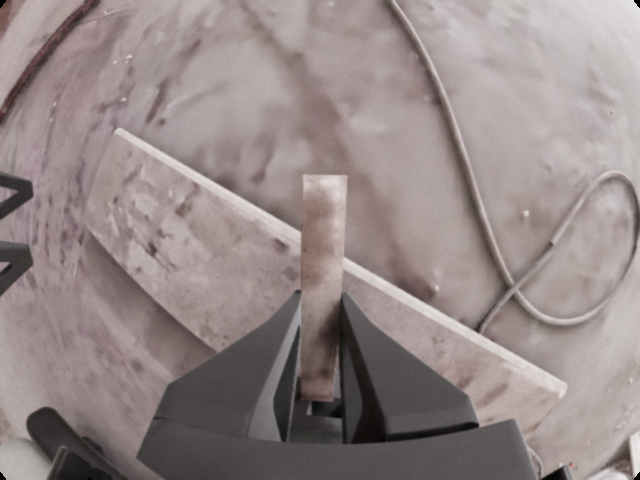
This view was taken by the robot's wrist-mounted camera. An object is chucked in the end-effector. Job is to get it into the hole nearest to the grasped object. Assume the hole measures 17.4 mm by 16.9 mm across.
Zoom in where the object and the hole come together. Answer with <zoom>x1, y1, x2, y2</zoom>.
<zoom>260, 280, 430, 450</zoom>
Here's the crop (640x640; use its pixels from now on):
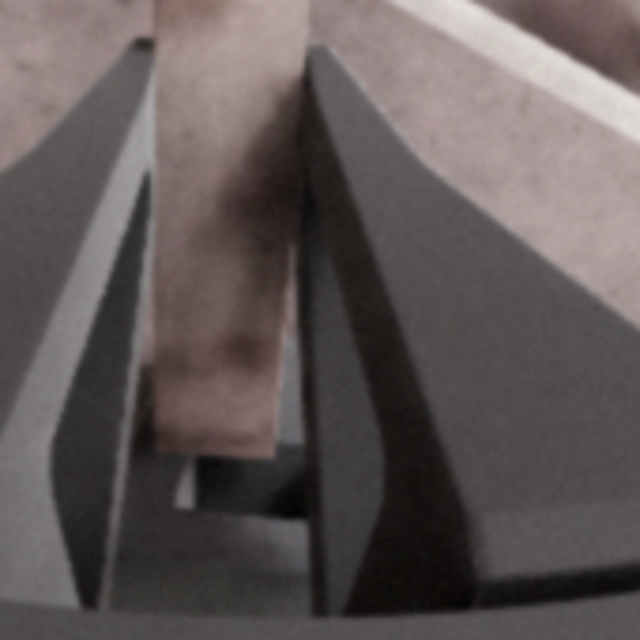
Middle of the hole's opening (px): [250, 475]
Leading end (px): [217, 418]
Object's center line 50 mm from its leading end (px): [229, 110]
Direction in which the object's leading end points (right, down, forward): [-0.03, 0.97, 0.23]
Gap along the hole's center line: 2.3 mm
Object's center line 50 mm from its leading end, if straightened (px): [232, 85]
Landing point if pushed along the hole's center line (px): [216, 431]

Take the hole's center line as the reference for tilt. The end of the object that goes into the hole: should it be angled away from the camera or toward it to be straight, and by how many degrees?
Toward the camera, 9.3°

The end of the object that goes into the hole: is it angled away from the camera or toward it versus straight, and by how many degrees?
Away from the camera, 9.3°

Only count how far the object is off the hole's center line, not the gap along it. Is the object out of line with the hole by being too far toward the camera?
No

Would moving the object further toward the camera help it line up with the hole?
Yes

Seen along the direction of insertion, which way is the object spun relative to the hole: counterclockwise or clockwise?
It's spun counterclockwise.

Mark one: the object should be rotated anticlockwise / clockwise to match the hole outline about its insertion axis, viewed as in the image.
clockwise
